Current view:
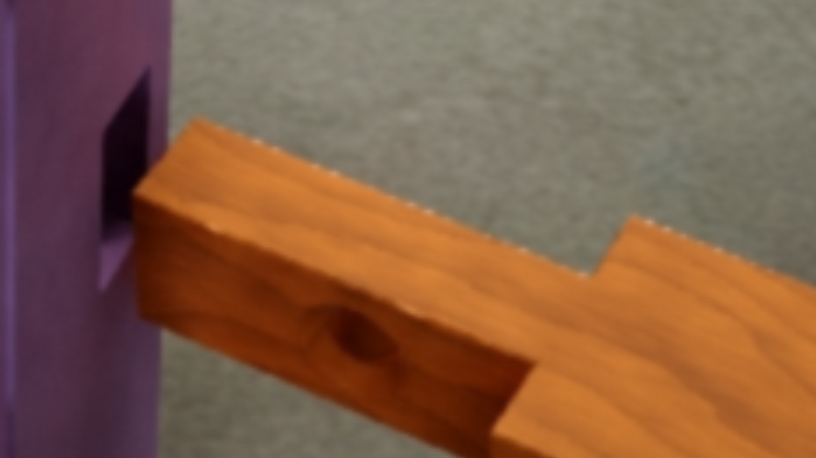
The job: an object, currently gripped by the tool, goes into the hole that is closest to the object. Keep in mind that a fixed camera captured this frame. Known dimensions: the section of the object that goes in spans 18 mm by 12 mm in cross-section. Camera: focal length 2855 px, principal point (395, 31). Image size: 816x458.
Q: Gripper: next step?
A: Tilt the object's rear end 10° up in the image and 7° away from the camera, pivoting on its leading end. Turn it 12° clockwise, as seen from its rear end. Shift the object 2.7 mm up in the image and 5.2 mm towards the camera. Then slide it straight in.
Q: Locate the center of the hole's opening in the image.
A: (125, 179)
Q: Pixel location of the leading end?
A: (165, 217)
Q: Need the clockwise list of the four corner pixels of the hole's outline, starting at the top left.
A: (150, 62), (145, 223), (99, 296), (103, 132)
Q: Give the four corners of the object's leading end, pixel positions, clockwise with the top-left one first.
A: (195, 114), (198, 239), (135, 318), (129, 192)
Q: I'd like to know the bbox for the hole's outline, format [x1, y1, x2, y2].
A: [99, 62, 150, 296]
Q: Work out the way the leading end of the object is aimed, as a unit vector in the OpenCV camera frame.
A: [-0.88, -0.34, 0.32]
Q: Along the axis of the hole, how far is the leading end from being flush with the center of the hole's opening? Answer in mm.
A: 3.3 mm
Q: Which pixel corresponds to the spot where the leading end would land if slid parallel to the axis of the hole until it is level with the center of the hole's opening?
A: (133, 209)
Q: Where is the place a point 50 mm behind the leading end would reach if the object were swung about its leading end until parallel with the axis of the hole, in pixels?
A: (668, 328)
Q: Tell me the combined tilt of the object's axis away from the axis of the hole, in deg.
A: 12°
